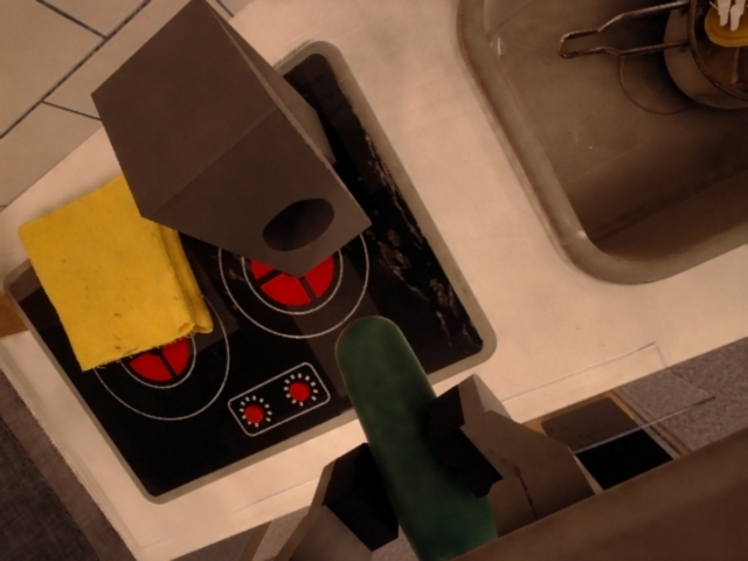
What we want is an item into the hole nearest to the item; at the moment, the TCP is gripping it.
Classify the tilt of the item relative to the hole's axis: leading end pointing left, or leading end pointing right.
right
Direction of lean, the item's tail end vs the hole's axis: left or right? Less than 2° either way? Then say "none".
left
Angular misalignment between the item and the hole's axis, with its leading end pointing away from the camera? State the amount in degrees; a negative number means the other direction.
12.6
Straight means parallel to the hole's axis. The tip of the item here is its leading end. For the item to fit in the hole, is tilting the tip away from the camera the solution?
No
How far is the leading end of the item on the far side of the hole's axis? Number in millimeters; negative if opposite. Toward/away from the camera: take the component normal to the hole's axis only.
14.9
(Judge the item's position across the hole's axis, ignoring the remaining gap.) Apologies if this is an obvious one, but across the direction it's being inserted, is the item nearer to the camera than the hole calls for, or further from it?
further
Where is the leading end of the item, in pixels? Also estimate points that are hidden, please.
(358, 322)
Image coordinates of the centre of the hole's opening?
(300, 225)
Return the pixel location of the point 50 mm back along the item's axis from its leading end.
(431, 478)
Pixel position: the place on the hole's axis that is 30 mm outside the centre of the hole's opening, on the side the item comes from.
(345, 298)
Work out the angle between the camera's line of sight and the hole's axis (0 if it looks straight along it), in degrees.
57.0°
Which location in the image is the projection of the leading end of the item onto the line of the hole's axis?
(353, 311)
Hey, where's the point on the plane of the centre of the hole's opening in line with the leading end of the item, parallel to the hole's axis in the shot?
(310, 245)
